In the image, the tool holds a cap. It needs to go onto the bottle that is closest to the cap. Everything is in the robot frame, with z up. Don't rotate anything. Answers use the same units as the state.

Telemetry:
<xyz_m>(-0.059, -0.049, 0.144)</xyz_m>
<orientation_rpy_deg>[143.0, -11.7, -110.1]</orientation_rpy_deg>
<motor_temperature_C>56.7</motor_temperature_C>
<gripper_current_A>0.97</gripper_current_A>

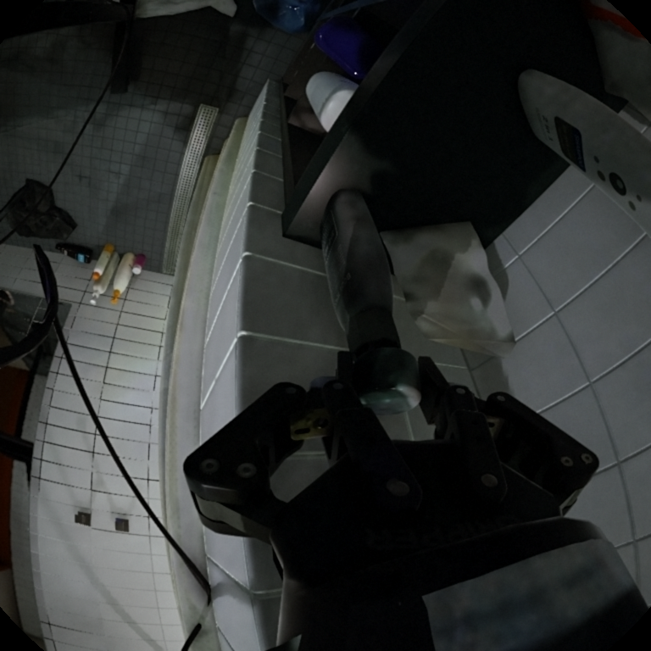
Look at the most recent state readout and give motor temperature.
56.7 C
